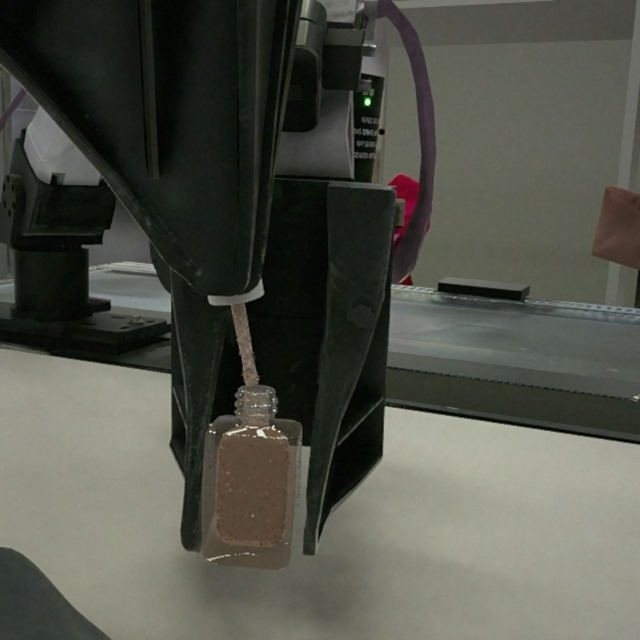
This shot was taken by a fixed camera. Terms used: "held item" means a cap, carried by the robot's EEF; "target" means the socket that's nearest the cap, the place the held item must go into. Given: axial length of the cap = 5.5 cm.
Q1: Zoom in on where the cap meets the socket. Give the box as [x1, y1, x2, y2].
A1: [190, 270, 360, 440]
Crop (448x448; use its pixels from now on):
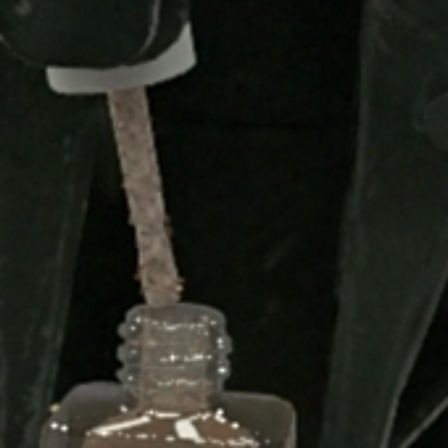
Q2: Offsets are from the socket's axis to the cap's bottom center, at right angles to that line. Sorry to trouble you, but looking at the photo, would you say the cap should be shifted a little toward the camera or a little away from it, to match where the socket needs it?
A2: away
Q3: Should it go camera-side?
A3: No.
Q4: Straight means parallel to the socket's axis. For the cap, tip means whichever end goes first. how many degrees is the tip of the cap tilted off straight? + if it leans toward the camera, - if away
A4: -3.6°
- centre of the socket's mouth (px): (175, 315)
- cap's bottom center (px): (167, 305)
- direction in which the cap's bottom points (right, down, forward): [0.14, 0.96, 0.25]
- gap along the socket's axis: 2.5 mm
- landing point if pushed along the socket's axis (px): (166, 328)
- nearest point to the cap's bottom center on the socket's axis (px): (176, 292)
